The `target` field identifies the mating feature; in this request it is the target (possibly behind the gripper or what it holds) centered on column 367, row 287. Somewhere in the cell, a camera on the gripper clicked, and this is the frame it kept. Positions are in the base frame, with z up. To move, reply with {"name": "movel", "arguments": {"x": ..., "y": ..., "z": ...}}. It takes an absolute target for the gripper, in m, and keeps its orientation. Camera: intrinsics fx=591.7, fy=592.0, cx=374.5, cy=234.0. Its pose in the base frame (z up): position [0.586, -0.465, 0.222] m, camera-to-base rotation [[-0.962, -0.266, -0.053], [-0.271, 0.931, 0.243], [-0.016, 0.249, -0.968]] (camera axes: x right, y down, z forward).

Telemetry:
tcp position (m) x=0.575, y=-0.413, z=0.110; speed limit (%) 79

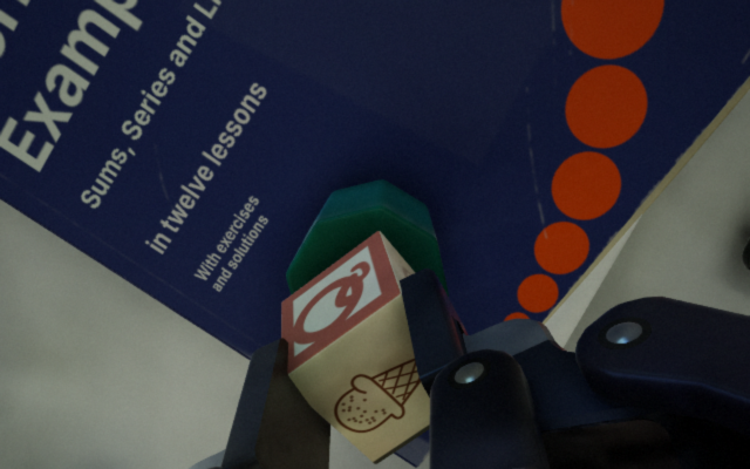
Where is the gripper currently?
x=0.575, y=-0.413, z=0.110

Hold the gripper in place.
{"name": "movel", "arguments": {"x": 0.575, "y": -0.413, "z": 0.110}}

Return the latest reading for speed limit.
79%
